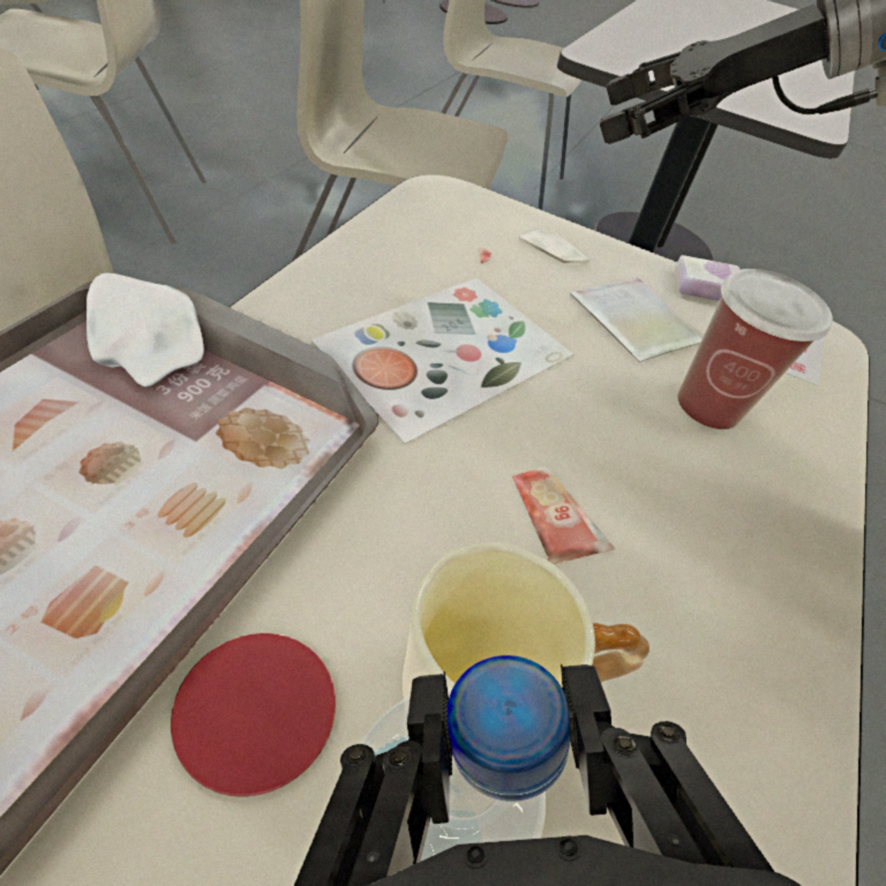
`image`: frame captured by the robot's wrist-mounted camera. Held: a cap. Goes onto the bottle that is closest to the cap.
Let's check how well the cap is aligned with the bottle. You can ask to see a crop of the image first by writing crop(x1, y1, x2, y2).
crop(350, 560, 630, 840)
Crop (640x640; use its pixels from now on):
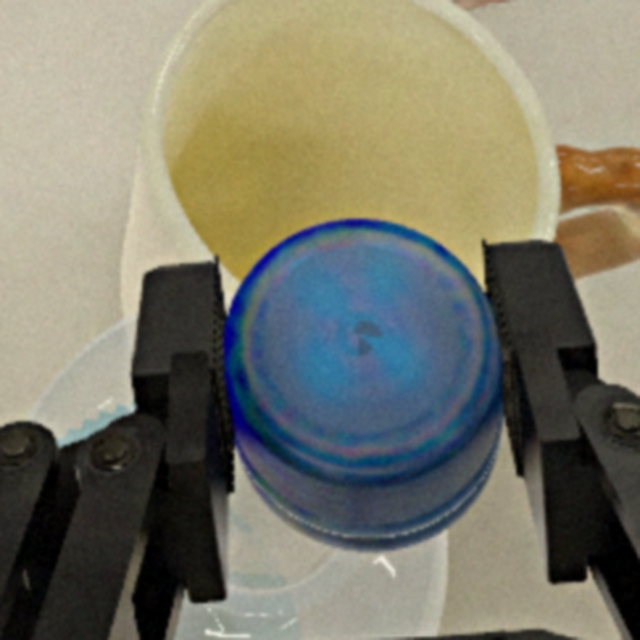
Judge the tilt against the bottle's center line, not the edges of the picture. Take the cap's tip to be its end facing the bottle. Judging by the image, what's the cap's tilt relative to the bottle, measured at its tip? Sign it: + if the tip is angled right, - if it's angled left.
14°
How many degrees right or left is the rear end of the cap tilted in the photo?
14° left.
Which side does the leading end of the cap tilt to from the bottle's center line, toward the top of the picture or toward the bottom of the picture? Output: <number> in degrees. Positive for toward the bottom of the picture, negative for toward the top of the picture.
10
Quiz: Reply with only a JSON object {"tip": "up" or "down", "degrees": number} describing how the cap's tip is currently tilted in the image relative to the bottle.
{"tip": "down", "degrees": 10}
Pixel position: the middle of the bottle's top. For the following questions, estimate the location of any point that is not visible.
(280, 435)
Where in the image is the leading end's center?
(364, 412)
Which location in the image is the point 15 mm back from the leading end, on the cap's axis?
(360, 344)
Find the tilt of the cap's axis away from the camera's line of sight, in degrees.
27 deg
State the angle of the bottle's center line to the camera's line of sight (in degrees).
20 deg
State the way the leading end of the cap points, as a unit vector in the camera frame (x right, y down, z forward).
[0.10, 0.78, 0.62]
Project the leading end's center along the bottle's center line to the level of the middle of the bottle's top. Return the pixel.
(345, 438)
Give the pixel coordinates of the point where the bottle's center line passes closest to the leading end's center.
(297, 408)
